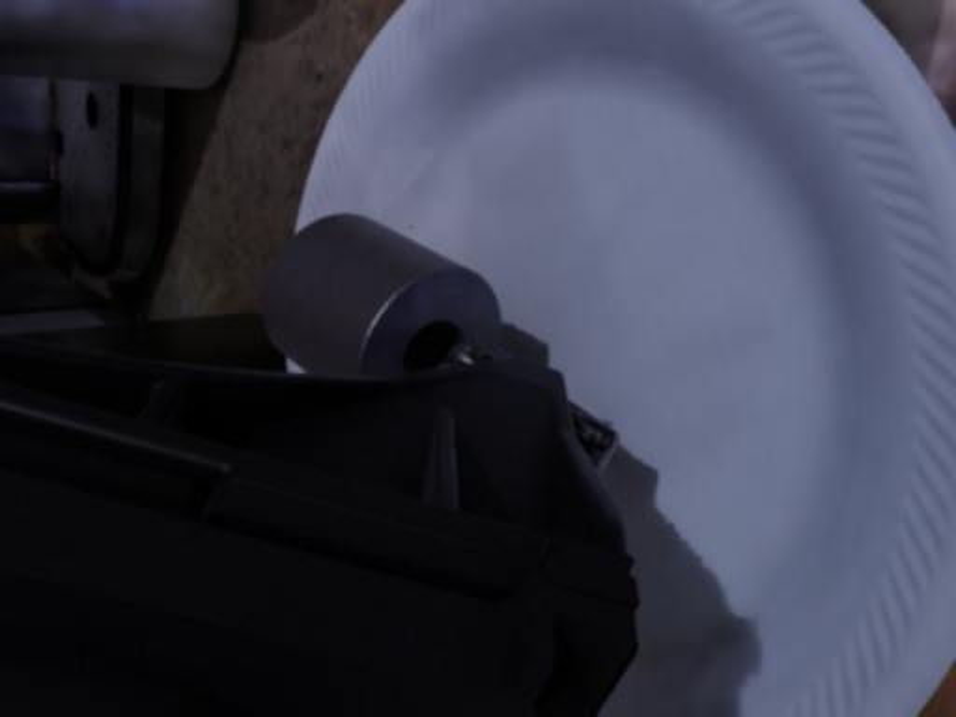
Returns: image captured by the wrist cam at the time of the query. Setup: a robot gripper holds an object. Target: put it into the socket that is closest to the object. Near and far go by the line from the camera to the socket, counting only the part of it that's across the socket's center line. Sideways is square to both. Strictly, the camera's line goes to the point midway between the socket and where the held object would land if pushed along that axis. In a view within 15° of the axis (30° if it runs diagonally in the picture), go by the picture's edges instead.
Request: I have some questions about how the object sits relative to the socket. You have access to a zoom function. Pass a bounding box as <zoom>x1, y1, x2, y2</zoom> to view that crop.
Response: <zoom>300, 220, 670, 590</zoom>
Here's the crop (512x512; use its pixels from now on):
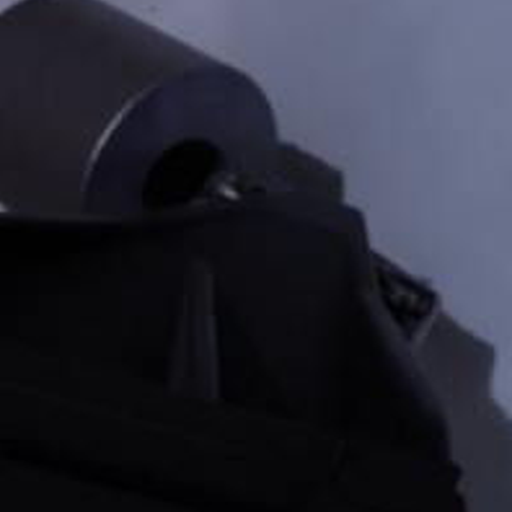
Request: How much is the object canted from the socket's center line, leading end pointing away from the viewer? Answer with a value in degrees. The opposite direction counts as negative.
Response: -23
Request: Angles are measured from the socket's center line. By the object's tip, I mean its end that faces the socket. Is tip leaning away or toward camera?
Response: toward
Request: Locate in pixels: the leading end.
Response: (209, 203)
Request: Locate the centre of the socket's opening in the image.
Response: (185, 186)
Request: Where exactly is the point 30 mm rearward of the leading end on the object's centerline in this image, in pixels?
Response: (371, 308)
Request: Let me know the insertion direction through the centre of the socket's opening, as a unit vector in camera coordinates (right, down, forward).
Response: [-0.65, -0.40, 0.64]
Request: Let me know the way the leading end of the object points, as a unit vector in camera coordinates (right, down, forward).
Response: [-0.80, -0.51, 0.30]
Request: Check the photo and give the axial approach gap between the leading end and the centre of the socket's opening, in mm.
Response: 6 mm
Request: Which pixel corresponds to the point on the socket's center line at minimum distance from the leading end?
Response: (210, 201)
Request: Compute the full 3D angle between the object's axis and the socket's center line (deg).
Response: 23 deg
